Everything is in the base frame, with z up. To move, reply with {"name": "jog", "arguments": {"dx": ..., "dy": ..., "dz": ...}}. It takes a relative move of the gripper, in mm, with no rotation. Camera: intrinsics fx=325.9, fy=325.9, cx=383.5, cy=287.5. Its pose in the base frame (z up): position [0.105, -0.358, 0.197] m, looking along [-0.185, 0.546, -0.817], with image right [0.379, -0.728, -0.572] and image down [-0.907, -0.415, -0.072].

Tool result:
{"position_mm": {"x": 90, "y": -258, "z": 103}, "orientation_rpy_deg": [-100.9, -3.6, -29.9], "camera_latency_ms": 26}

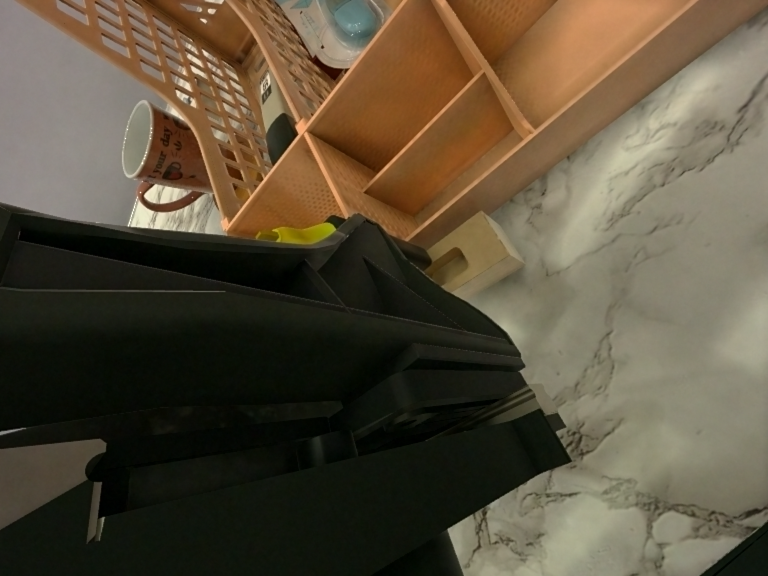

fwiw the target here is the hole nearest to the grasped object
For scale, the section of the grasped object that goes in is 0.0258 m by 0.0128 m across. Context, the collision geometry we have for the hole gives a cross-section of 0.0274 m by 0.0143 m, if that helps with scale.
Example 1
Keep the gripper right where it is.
{"name": "jog", "arguments": {"dx": 0, "dy": 0, "dz": 0}}
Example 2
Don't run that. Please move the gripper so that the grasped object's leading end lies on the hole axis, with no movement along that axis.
{"name": "jog", "arguments": {"dx": 6, "dy": -17, "dz": 0}}
